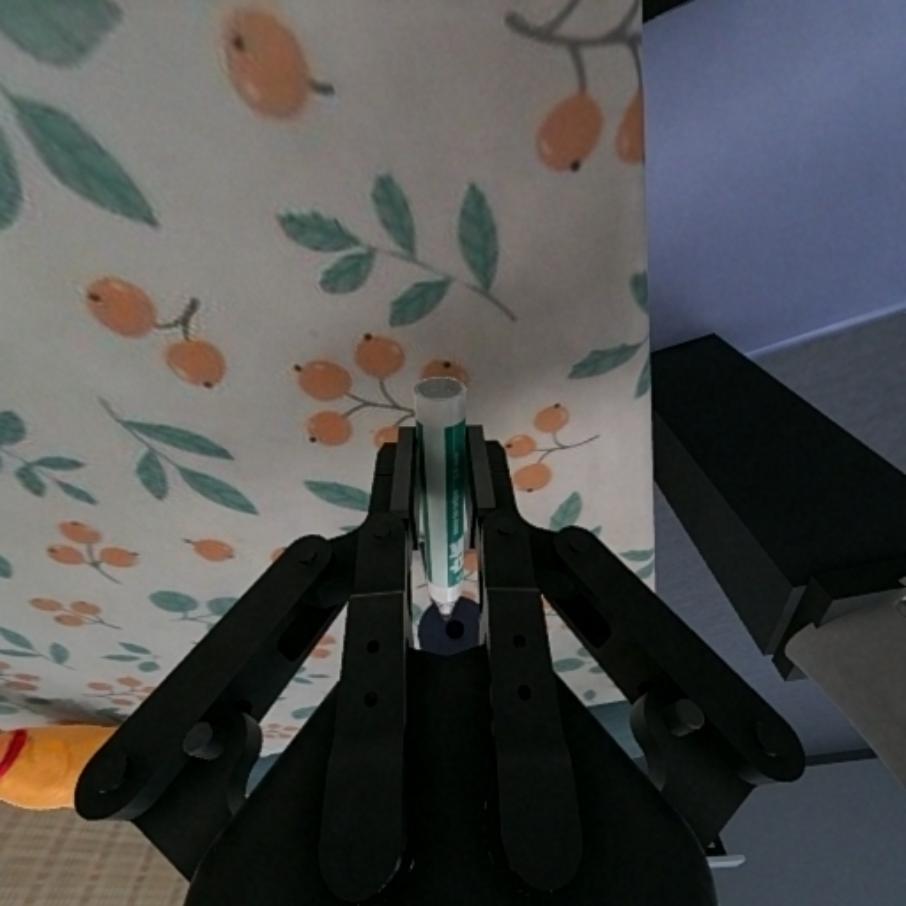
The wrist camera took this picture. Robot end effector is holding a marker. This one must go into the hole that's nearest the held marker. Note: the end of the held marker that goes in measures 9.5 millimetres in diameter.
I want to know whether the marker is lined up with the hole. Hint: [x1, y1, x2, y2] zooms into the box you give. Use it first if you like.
[360, 500, 540, 680]
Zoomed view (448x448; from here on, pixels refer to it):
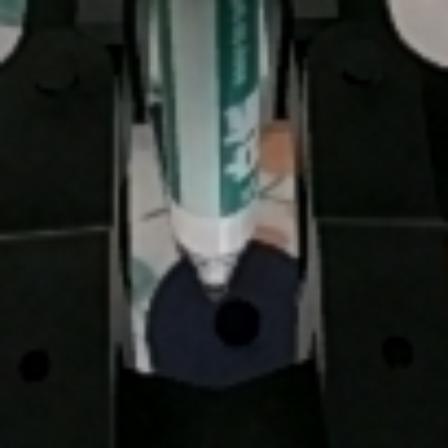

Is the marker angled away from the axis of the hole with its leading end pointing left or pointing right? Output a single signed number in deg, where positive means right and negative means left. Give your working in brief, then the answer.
Leading end at (215, 293)
50 mm back along its center line: (211, 132)
If it were straight, that would be at (205, 148)
The difference has a component of 6.6 px right
At about 5.85 px/mm, that's 6.6 / 5.85 = 1.1 mm
Its tail end leans asin(1.1 / 50) = 1° that way, so its leading end points left
So: -1

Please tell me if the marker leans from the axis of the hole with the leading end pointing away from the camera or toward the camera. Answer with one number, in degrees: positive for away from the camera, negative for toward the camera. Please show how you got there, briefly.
If it were straight, the marker would be seen about 27° from end-on
It's seen about 31° from end-on
Its tail end leans 31 - 27 = 4° away from the camera, so its leading end points toward the camera
So: -4

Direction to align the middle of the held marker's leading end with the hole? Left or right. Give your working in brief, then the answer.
Leading end at (215, 293), hole at (237, 322)
Gap along the axis ≈ 12.1 mm
Pushed straight in, it lands at (217, 321)
Its miss has a component of 19.3 px left
Scale that way ≈ 4.74 px/mm
Offset = 19.3 / 4.74 = 4.1 mm
So: Right

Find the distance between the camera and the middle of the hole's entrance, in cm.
22.3 cm

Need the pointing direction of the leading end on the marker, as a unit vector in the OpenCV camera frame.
[0.01, 0.80, 0.59]
